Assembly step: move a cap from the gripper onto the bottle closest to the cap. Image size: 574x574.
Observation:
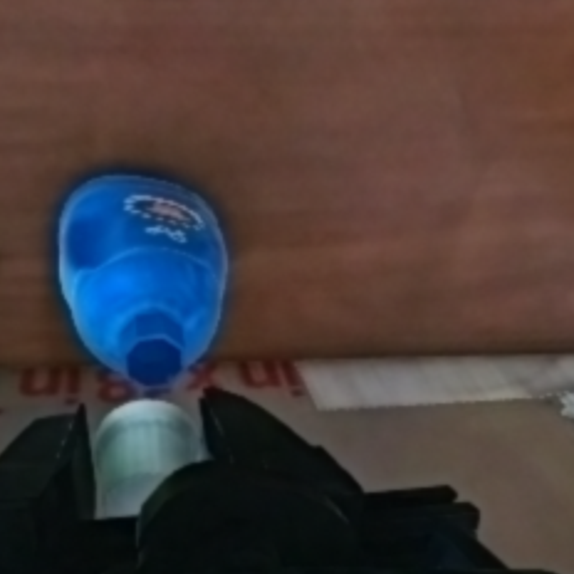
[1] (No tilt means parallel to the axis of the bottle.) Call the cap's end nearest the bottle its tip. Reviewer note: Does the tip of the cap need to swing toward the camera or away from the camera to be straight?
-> The tip needs to swing 5° toward the camera.
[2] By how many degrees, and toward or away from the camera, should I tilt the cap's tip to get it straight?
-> 5 degrees, toward the camera.
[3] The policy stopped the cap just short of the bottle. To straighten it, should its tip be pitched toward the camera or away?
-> Its tip should be pitched toward the camera.
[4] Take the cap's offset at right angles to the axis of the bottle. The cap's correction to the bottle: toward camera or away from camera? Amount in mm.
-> Toward camera, 1.8 mm.
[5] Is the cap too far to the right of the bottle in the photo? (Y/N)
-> N
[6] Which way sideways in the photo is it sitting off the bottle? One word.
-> left
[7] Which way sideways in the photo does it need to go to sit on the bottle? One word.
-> right
